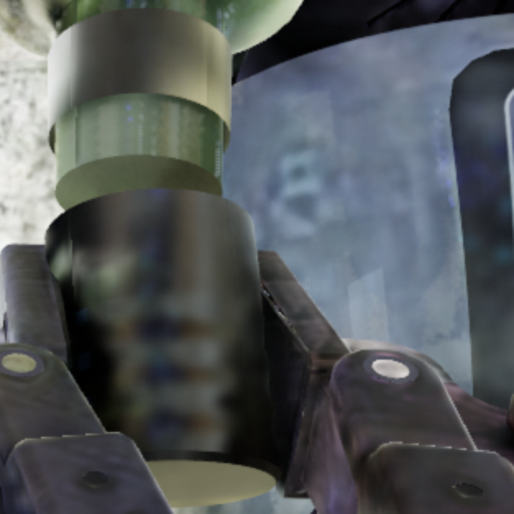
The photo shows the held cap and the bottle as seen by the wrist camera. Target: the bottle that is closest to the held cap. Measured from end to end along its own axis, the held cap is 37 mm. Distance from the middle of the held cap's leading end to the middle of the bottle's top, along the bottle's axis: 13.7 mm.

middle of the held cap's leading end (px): (147, 236)
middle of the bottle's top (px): (137, 195)
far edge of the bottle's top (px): (137, 230)
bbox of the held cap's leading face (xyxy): [44, 188, 253, 277]
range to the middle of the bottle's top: 18.1 cm
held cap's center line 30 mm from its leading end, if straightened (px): (146, 433)
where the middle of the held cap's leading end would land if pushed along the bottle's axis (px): (147, 156)
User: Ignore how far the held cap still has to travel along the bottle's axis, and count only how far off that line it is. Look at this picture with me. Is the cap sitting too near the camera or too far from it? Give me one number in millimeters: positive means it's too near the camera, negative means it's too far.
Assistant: +13.0 mm
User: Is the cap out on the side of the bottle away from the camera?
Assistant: No
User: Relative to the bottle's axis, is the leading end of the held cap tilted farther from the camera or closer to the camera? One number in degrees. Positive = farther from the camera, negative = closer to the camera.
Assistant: 1
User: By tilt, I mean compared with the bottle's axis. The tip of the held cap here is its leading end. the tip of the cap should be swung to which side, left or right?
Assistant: right
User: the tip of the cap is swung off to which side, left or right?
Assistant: left
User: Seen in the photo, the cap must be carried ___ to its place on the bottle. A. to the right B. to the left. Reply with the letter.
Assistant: B
